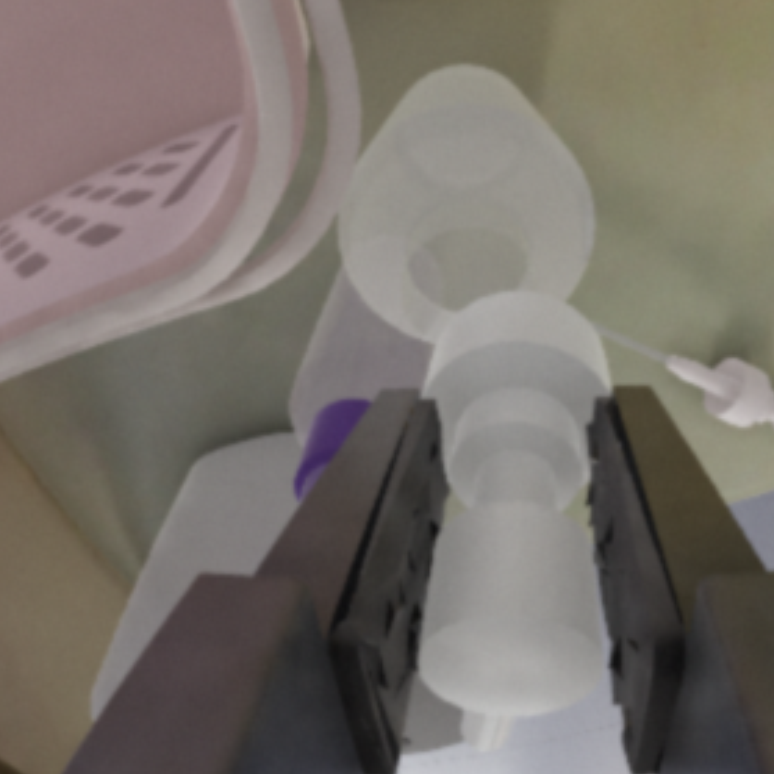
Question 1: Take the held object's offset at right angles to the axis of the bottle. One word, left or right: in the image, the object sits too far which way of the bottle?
right
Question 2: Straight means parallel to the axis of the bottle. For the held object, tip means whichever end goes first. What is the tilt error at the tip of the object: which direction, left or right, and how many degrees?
Right, 7°
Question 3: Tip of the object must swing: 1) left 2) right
1
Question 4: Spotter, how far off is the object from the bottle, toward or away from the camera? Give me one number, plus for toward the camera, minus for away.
-12 mm
